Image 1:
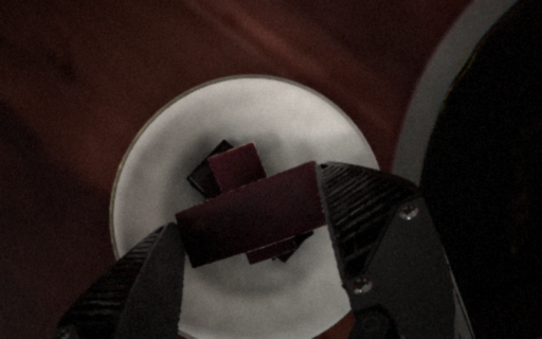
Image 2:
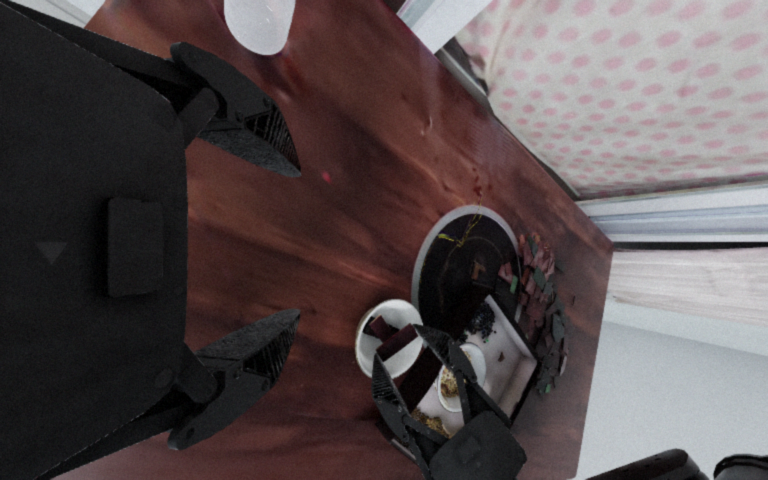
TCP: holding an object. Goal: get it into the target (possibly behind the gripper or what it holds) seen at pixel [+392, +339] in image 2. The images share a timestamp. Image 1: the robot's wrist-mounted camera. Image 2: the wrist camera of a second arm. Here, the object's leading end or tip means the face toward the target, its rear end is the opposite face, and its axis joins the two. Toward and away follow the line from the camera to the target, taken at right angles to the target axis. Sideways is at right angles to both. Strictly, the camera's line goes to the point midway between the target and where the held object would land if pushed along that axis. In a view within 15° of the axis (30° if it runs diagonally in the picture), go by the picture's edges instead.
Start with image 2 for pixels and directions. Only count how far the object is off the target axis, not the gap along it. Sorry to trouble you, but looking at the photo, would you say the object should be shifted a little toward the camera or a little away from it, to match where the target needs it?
toward

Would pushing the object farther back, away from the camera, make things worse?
Yes

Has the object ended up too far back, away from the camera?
Yes

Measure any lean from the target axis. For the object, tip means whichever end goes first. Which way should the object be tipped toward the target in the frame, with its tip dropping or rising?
dropping

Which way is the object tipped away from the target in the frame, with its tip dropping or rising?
rising

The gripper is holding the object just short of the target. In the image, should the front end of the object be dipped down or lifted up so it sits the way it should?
down

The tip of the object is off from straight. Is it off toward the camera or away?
away

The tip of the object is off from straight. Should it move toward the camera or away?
toward

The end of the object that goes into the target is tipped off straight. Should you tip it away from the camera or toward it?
toward
